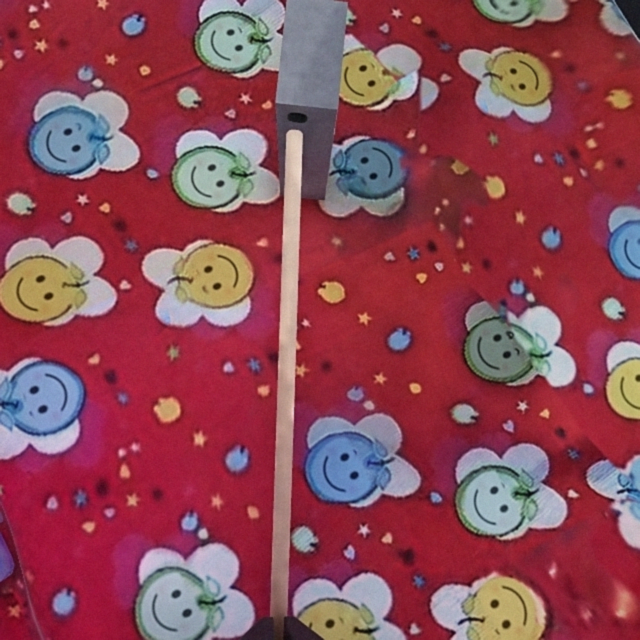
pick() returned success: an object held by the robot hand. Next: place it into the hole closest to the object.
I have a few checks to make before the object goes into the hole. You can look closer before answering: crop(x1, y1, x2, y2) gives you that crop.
crop(240, 70, 390, 220)
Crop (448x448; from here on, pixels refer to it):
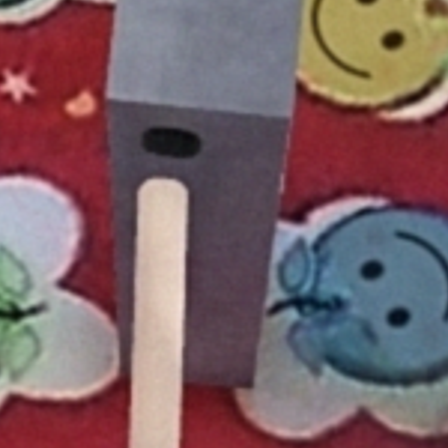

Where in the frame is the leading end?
(163,187)

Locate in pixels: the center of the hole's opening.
(171,142)

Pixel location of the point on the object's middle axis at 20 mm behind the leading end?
(156,384)

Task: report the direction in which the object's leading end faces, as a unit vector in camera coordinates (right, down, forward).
[0.02, -0.98, 0.18]

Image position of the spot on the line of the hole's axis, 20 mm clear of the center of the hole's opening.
(151,334)

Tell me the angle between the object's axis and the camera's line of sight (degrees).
63°

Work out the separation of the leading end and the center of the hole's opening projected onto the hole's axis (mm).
6.0 mm

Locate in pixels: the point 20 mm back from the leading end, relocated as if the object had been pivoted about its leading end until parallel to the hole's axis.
(142,384)

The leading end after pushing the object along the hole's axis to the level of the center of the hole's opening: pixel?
(169,130)

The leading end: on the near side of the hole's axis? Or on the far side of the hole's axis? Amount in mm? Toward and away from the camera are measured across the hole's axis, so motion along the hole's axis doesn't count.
Near side, 2.3 mm

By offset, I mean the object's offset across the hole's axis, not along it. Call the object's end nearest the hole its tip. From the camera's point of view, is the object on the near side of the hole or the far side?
The near side.

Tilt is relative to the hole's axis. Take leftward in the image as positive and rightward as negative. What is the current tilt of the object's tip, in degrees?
4°

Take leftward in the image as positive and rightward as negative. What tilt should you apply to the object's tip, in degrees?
-4°
